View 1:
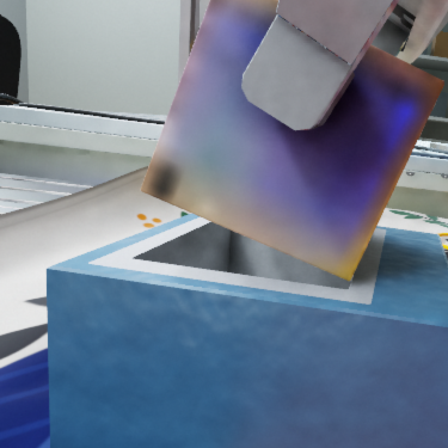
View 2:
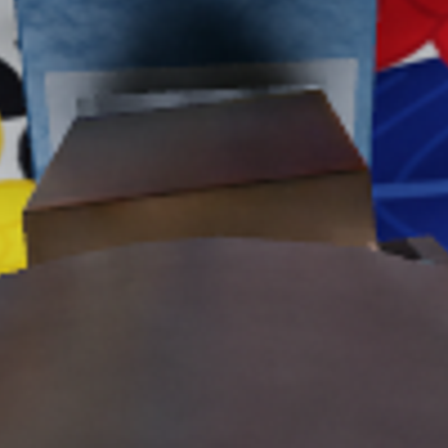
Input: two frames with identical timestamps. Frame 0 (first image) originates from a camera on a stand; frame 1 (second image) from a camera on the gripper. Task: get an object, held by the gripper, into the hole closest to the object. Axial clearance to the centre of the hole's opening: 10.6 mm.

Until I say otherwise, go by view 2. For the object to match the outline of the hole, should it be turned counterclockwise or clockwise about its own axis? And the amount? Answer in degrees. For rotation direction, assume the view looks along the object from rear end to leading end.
clockwise, 5 deg

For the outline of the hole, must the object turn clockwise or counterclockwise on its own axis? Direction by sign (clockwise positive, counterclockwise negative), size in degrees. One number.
5

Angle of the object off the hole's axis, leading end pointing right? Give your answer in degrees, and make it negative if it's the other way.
1

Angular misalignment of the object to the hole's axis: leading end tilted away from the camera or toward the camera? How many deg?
away, 18 deg

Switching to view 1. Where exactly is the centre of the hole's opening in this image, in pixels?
(276, 242)

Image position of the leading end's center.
(276, 212)

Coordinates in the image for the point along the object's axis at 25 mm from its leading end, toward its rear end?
(305, 145)

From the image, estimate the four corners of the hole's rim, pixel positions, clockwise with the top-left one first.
(130, 258), (231, 212), (369, 231), (348, 289)

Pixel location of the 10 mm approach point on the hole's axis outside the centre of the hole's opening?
(278, 213)

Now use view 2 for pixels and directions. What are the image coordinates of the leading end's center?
(212, 225)

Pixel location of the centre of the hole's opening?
(206, 195)

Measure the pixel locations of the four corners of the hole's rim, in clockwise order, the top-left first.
(75, 97), (328, 84), (323, 282), (93, 298)

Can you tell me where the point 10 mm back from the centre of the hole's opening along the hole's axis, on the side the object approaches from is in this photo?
(208, 222)

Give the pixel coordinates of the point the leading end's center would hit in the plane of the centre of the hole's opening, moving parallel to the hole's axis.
(210, 196)

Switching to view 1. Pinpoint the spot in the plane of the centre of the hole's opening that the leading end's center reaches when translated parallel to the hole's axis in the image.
(274, 242)
